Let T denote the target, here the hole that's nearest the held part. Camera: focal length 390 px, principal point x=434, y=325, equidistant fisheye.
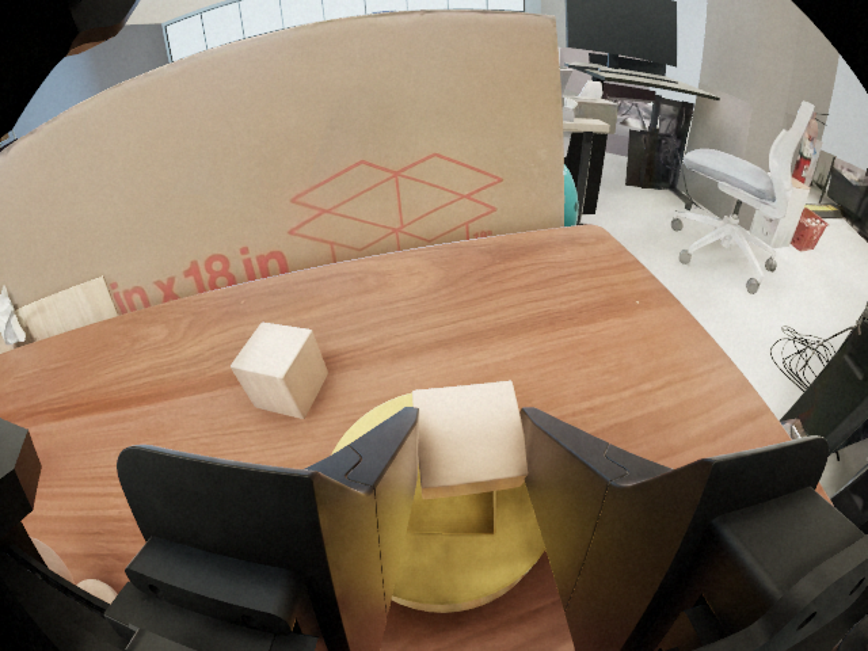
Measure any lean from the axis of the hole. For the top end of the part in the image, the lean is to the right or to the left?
right

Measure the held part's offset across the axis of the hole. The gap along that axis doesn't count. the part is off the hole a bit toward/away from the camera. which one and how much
away, 7 mm

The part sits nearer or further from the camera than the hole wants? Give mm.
Further, 7 mm.

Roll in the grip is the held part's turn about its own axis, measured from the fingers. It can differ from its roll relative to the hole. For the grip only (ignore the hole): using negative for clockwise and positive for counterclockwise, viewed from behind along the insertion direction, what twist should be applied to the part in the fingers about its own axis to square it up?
-7°

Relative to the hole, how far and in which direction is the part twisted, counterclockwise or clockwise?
It's twisted 9° counterclockwise.

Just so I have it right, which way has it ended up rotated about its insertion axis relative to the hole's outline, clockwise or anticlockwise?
Anticlockwise

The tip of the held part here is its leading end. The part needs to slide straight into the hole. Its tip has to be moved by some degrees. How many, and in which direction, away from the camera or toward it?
11 degrees, toward the camera.

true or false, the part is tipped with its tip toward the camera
false

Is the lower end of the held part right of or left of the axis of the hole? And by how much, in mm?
right, 8 mm

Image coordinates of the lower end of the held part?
x=465, y=449

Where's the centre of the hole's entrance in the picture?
x=440, y=483

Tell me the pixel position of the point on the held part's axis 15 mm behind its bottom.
x=470, y=432

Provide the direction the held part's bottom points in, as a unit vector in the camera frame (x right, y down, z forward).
[-0.01, 0.59, 0.81]

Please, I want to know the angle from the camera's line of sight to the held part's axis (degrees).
19 degrees

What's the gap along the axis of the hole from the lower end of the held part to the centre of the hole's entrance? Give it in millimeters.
9 mm

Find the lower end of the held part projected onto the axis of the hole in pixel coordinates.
x=439, y=471

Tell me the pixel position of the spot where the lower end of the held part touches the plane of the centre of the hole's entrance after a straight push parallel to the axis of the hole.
x=465, y=462

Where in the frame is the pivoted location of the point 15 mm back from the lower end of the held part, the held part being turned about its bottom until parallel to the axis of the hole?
x=466, y=422
